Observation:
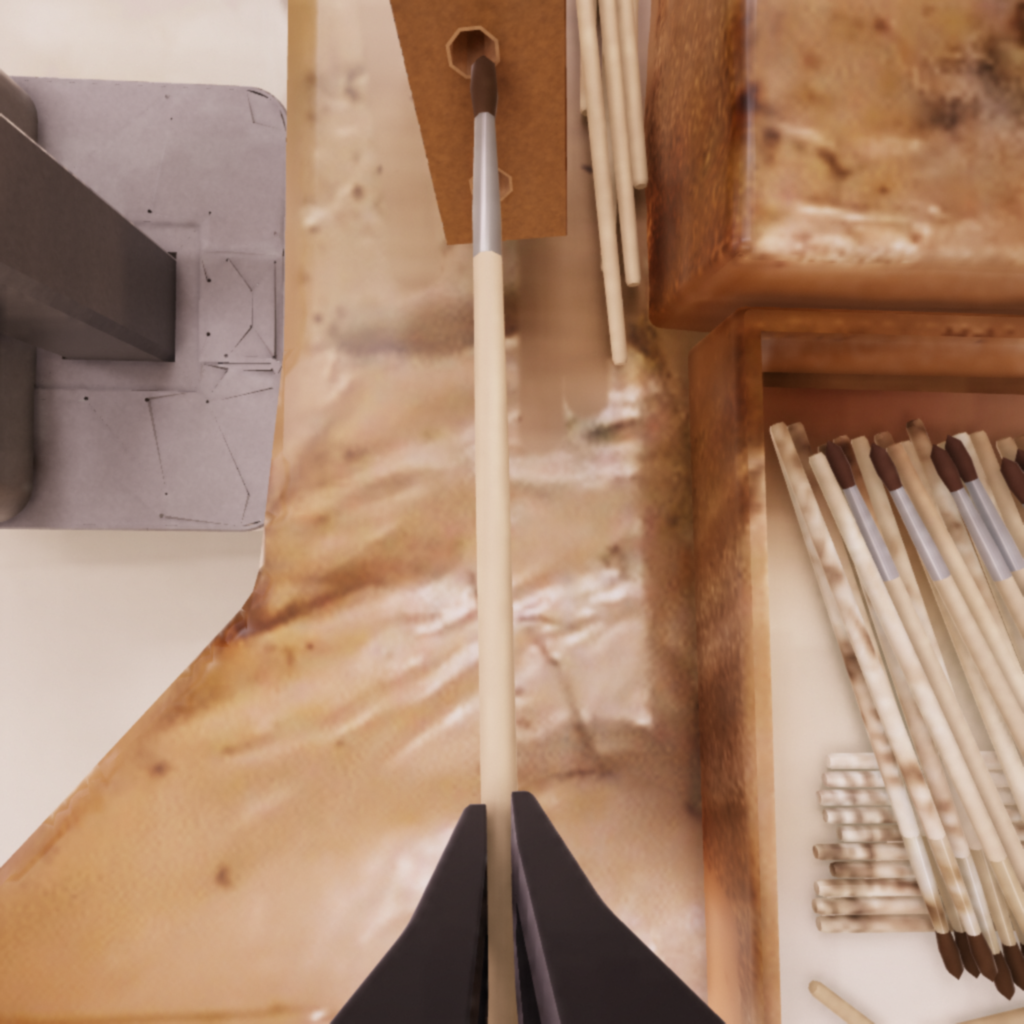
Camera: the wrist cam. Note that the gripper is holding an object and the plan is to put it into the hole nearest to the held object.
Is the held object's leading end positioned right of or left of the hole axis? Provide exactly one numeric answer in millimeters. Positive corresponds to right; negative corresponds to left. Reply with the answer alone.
2

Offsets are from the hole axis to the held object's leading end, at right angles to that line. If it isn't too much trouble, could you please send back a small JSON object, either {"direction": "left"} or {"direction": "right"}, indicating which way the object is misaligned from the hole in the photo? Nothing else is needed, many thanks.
{"direction": "right"}

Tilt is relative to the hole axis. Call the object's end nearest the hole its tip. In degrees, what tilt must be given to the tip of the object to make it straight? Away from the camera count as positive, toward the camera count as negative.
+5°

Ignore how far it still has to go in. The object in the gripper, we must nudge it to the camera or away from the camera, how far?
Away from the camera, 1 mm.

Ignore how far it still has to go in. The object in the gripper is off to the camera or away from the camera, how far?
To the camera, 1 mm.

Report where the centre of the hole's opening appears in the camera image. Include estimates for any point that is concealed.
[473, 53]

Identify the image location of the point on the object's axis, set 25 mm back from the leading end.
[485, 146]

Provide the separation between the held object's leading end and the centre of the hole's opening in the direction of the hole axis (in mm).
1

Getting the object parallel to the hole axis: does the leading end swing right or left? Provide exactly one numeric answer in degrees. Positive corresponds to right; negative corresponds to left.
0

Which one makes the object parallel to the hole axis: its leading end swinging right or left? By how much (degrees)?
0 deg

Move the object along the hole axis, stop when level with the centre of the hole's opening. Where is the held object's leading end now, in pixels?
[483, 50]
